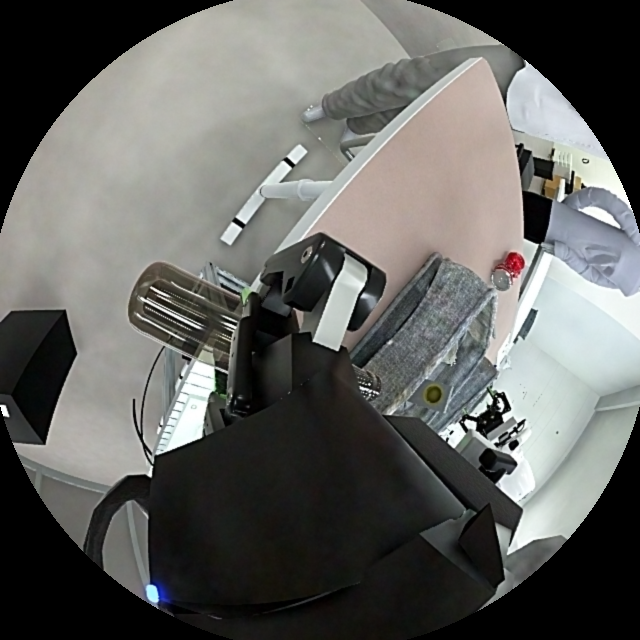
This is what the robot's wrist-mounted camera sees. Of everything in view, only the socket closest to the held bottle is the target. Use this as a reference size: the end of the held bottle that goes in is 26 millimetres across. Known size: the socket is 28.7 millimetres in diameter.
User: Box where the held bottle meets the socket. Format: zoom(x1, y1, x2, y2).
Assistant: zoom(320, 320, 460, 460)
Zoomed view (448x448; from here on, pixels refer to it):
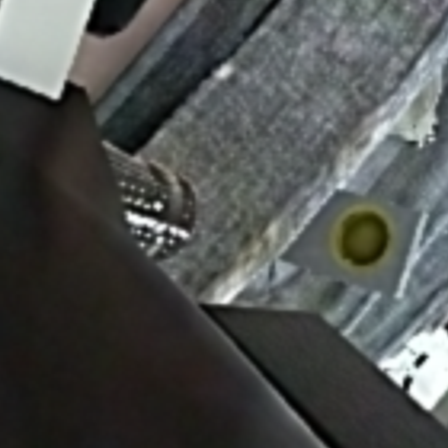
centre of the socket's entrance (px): (362,238)
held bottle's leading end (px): (169,220)
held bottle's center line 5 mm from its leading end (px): (156,215)
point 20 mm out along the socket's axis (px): (352,236)
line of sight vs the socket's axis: 15°
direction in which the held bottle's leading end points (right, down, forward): [0.85, 0.40, 0.33]

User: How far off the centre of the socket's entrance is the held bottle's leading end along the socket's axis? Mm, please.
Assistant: Hard to tell at this size: probably 172 to 212 mm. A closer look would help.
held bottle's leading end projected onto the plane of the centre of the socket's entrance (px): (359,252)
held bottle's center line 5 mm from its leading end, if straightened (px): (160,218)
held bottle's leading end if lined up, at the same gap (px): (176,194)

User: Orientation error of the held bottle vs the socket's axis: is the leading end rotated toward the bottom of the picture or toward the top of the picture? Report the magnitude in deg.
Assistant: Unclear from this view: probably between 33° up and 13° down. I'd look again from closer, or from another side.

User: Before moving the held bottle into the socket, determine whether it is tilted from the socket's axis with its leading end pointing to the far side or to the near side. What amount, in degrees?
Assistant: Hard to tell from this view: somewhere between 64° to the near side and 14° to the near side. A closer look or another angle would help.

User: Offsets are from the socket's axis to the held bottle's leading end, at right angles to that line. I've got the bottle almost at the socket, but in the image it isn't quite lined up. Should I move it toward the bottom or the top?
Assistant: top

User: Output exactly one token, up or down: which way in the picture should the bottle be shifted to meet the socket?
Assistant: up
